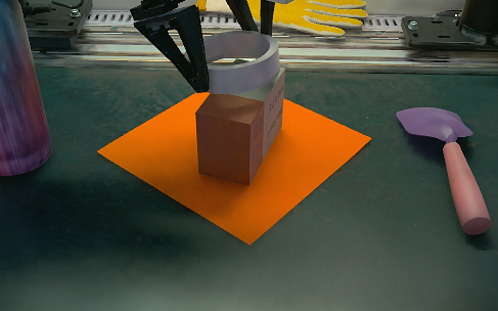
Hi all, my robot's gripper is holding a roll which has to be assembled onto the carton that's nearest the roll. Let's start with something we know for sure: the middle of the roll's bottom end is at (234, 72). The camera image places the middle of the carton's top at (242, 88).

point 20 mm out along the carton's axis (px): (242, 69)
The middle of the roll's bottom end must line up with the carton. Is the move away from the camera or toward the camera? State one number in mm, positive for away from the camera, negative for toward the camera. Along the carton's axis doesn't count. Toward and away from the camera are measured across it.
-14.0
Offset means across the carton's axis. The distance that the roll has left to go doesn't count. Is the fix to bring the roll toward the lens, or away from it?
Toward the lens, 14.0 mm.
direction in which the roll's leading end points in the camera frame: [0.09, 0.80, 0.59]
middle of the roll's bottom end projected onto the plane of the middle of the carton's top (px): (234, 80)
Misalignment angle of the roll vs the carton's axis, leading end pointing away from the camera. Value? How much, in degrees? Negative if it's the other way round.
-5
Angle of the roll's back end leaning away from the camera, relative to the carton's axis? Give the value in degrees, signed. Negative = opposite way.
+5
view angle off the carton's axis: 58 deg
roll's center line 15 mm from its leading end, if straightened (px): (234, 58)
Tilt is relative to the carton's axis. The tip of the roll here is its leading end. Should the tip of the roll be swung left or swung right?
It should be swung left.
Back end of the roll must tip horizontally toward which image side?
Right
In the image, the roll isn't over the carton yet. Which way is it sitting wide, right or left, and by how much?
Left, 7.9 mm
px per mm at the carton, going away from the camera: 0.6
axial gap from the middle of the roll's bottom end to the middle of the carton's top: 8.9 mm
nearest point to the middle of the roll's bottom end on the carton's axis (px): (242, 80)
